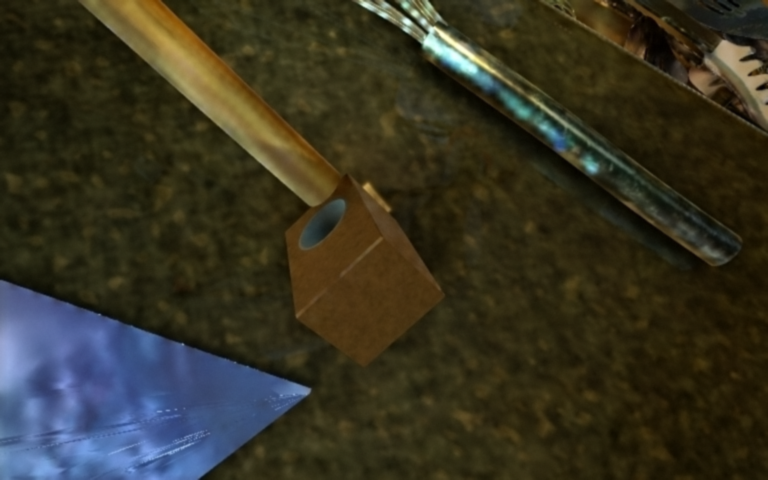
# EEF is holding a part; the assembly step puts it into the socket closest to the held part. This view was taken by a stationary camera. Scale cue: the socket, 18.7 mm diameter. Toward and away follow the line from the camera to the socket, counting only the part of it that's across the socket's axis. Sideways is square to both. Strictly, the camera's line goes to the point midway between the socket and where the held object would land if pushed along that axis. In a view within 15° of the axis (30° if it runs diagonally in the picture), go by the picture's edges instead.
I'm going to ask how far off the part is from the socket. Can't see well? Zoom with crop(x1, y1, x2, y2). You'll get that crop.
crop(150, 30, 400, 280)
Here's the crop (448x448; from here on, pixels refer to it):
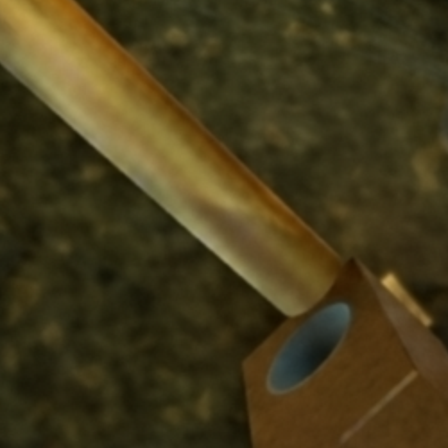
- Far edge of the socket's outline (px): (295, 332)
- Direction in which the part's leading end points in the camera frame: [0.64, 0.59, 0.49]
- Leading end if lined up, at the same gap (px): (287, 327)
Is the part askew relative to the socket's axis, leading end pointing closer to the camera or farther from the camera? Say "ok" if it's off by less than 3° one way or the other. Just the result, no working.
ok
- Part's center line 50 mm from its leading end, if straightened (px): (64, 54)
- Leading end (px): (317, 290)
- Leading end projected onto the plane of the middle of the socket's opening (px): (338, 309)
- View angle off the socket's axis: 69°
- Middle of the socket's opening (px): (309, 346)
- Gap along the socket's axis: 5 mm
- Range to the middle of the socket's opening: 14.4 cm
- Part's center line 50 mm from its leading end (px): (62, 56)
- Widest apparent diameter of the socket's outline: 111 px
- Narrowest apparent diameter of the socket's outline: 41 px
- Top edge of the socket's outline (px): (347, 304)
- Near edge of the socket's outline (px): (324, 361)
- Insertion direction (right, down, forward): [0.64, 0.61, 0.47]
